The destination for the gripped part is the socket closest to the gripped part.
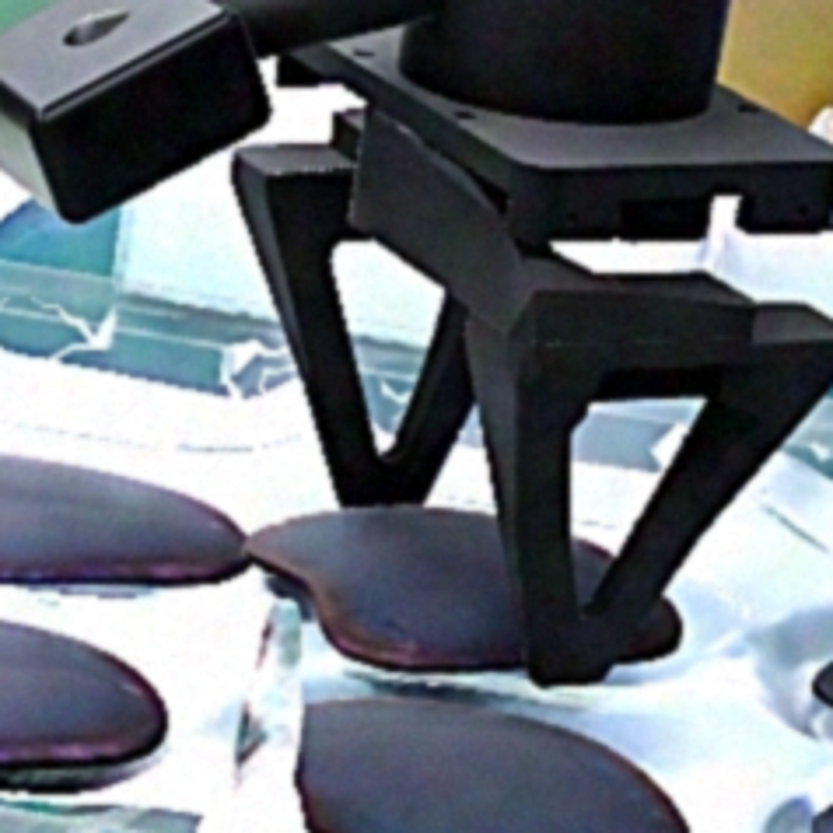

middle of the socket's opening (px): [514, 592]
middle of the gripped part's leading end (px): [457, 598]
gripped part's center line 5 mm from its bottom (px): [461, 574]
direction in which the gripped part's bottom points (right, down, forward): [-0.08, 0.87, 0.48]
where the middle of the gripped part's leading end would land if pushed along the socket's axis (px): [452, 624]
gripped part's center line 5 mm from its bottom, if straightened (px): [462, 574]

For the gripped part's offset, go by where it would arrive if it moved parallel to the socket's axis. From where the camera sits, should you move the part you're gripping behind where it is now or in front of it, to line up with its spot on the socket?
Behind

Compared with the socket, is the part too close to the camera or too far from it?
Too close

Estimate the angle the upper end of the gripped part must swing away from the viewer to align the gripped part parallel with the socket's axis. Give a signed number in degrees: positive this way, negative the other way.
1
